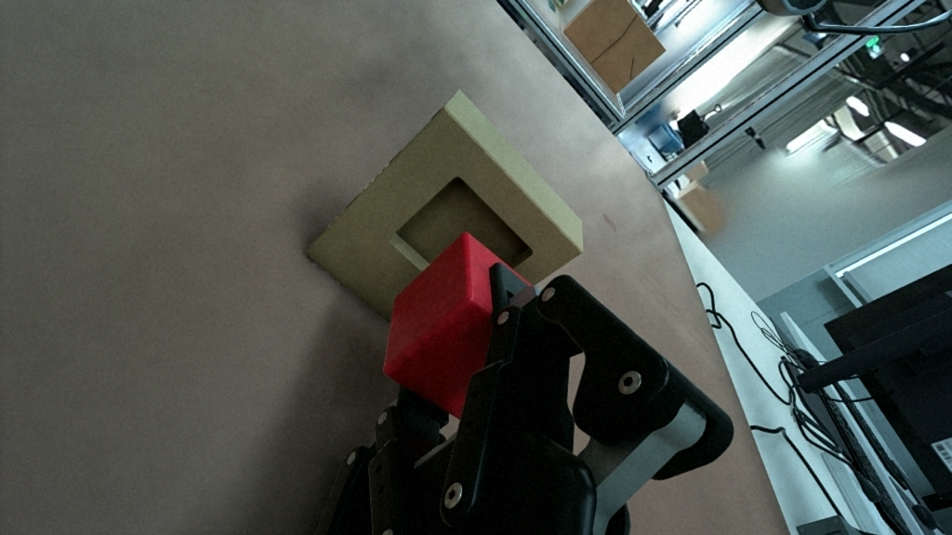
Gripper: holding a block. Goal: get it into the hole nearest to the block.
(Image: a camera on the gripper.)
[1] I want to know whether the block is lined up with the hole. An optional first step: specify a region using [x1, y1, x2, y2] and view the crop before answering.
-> [280, 140, 630, 490]
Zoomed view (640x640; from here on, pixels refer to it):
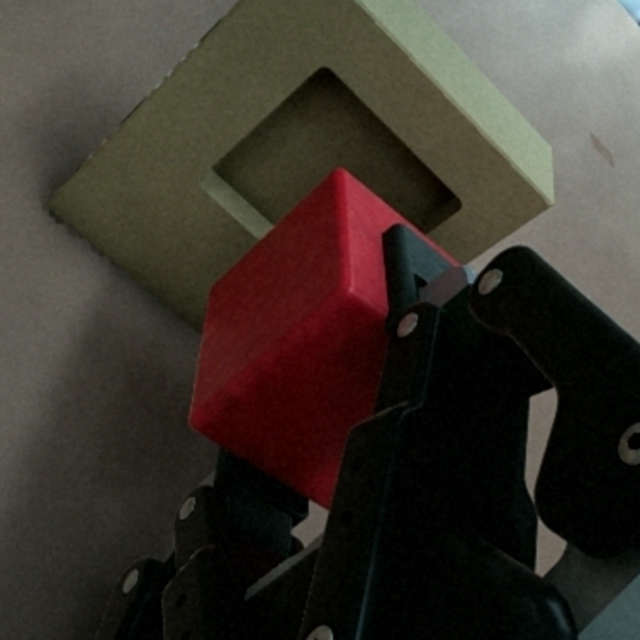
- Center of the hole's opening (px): [327, 193]
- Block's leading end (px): [343, 281]
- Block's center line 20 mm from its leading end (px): [346, 331]
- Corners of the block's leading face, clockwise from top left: [207, 287], [338, 161], [477, 276], [347, 383]
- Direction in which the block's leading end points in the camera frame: [-0.05, -0.53, 0.85]
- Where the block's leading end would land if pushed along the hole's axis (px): [355, 242]
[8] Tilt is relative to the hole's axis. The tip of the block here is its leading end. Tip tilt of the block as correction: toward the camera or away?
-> As correction, the tip should be tilted 4° toward the camera.
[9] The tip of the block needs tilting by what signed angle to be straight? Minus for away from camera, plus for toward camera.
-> +4°
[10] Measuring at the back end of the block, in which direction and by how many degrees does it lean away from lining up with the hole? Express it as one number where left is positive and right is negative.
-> -11°
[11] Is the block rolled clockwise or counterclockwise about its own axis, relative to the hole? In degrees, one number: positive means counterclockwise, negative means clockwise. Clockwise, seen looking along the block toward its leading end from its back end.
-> 1
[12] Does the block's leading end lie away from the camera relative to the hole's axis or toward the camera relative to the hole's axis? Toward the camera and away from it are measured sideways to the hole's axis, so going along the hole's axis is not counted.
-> Away
